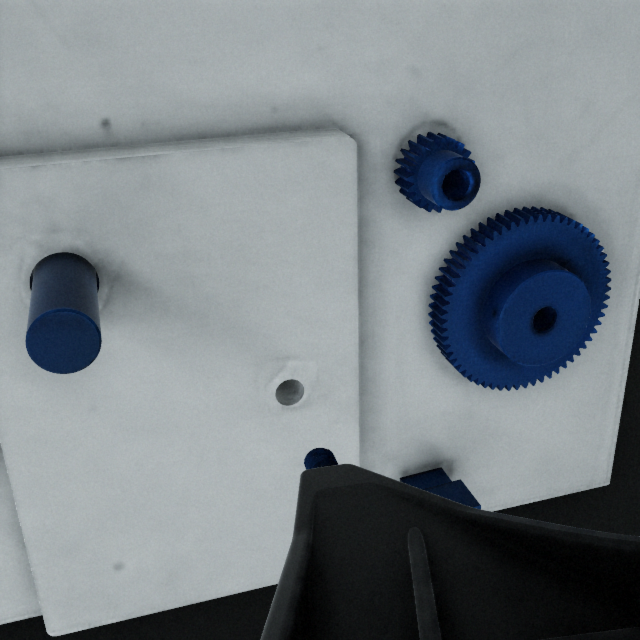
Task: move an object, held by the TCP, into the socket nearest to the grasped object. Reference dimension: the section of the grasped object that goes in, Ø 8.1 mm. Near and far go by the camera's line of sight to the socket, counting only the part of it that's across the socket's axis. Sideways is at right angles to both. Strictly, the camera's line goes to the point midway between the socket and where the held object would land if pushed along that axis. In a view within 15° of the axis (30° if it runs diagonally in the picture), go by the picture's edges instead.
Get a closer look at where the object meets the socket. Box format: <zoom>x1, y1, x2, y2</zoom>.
<zoom>230, 340, 370, 480</zoom>
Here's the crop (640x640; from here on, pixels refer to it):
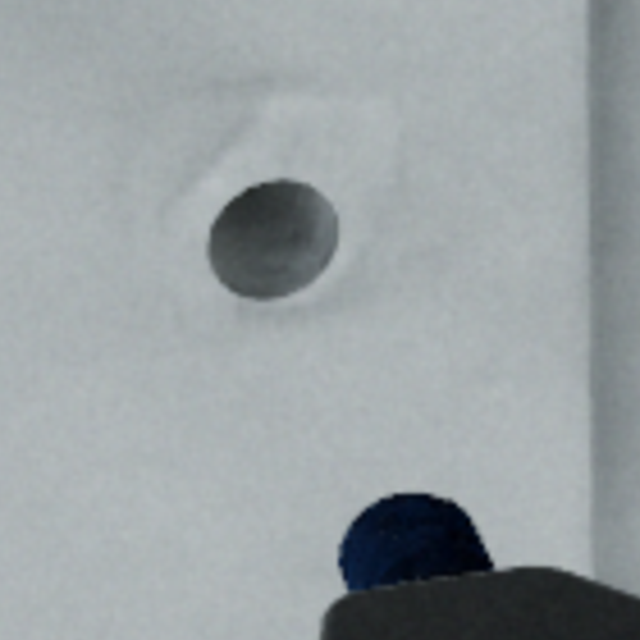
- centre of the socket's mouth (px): (274,241)
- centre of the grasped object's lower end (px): (409,552)
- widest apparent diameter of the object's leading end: 144 px
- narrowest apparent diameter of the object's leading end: 125 px
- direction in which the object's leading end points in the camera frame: [-0.20, -0.29, 0.94]
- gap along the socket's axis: 39 mm
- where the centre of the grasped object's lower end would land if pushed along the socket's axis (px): (243,227)

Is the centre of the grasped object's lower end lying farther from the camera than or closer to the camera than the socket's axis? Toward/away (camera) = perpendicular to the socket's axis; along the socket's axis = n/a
closer

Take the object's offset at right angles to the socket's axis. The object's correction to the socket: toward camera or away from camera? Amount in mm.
Away from camera, 2 mm.

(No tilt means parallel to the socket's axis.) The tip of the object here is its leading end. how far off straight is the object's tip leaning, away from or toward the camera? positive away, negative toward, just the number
+8.6°

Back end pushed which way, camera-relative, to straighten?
Away from the camera.
